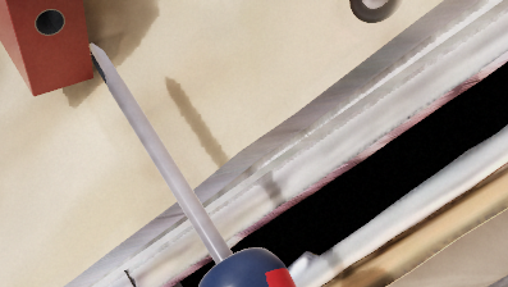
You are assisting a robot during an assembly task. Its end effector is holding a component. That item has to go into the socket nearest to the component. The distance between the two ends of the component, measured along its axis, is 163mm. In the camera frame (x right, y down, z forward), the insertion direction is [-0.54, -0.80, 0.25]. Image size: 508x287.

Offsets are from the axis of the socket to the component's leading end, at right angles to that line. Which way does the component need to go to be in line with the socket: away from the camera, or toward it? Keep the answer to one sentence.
It needs to go away from the camera.
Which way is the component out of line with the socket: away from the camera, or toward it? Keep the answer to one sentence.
It is out of line toward the camera.
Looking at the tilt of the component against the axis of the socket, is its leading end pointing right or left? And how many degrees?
right, 0.9°
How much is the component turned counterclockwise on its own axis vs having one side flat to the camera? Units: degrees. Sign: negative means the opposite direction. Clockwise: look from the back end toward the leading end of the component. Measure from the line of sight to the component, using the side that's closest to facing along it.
-22.0
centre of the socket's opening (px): [50, 22]
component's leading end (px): [90, 44]
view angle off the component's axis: 47.1°
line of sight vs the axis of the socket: 44.0°
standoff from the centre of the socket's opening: 16.6 mm
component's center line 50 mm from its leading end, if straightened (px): [184, 188]
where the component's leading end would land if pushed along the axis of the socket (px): [62, 1]
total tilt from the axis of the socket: 0.9°
